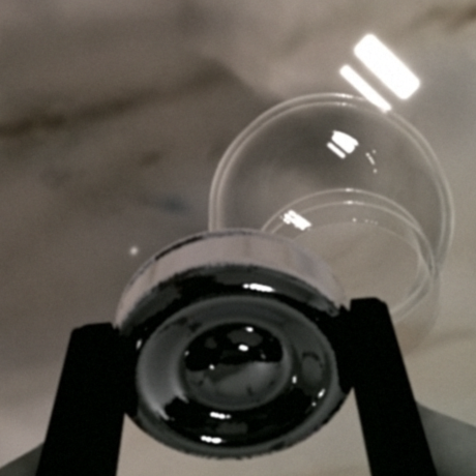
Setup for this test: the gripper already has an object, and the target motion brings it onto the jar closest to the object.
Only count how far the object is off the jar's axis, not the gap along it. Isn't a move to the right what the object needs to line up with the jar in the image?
Yes
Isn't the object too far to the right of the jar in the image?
No
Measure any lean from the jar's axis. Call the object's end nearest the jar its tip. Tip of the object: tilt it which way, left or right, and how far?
4° to the right
